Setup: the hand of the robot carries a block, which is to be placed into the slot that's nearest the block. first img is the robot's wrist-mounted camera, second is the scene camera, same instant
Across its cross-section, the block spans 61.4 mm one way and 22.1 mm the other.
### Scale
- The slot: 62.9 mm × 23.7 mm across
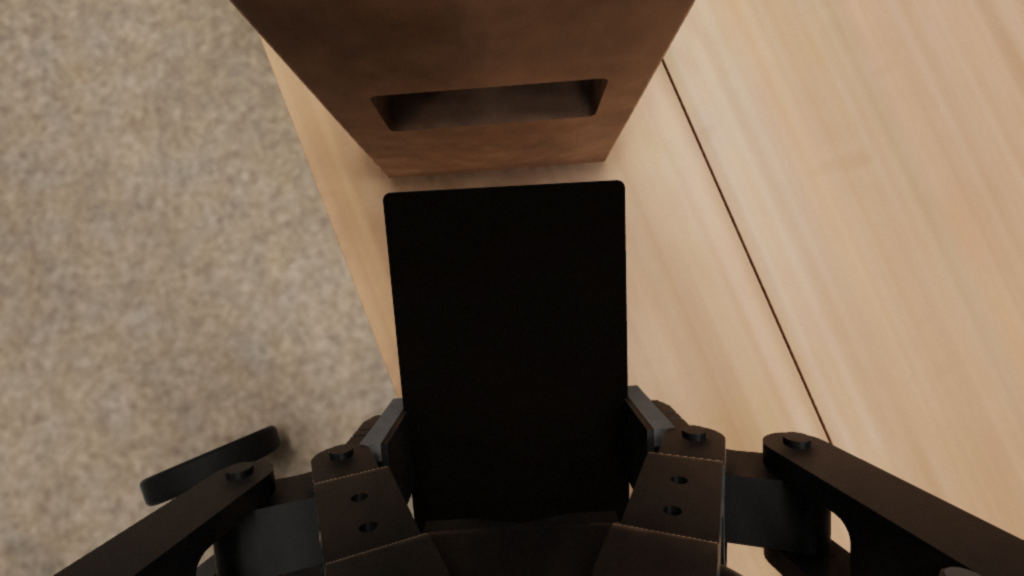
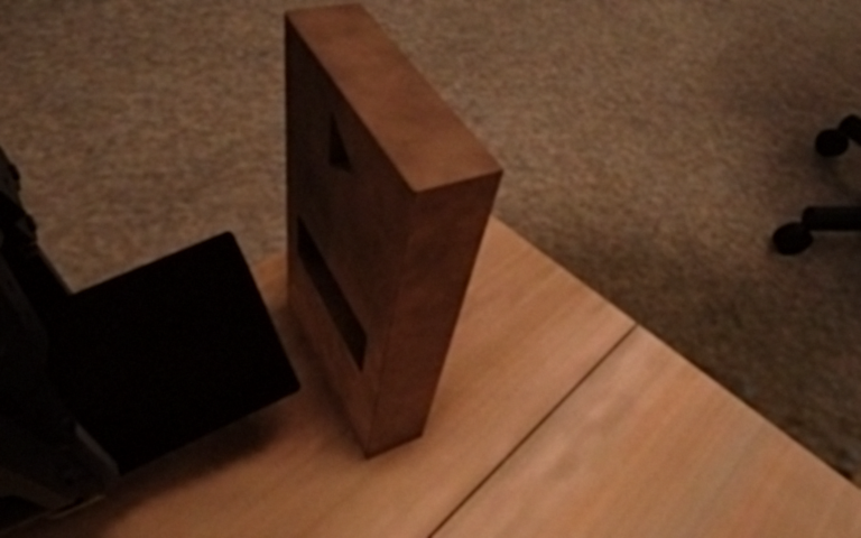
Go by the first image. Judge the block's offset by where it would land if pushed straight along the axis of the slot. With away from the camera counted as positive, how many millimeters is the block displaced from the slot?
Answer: -5 mm
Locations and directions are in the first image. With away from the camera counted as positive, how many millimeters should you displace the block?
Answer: 5 mm
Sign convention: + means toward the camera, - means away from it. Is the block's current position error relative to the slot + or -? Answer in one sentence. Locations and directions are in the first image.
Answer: The error is +.
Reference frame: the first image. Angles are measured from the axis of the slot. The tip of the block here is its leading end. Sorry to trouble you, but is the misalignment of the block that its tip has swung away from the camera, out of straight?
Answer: No
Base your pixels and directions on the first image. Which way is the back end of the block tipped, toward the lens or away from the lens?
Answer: Away from the lens
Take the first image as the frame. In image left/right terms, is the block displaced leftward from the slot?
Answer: No
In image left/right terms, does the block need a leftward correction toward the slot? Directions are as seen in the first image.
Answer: Yes
